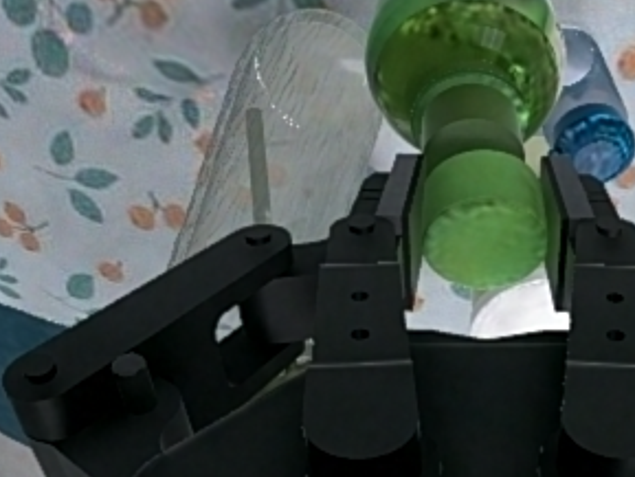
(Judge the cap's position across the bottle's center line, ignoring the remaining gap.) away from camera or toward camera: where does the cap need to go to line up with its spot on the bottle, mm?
toward camera, 4.7 mm
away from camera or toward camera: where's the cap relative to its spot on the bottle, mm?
away from camera, 4.7 mm
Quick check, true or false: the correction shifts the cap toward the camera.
True
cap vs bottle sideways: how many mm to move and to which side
1.5 mm, left
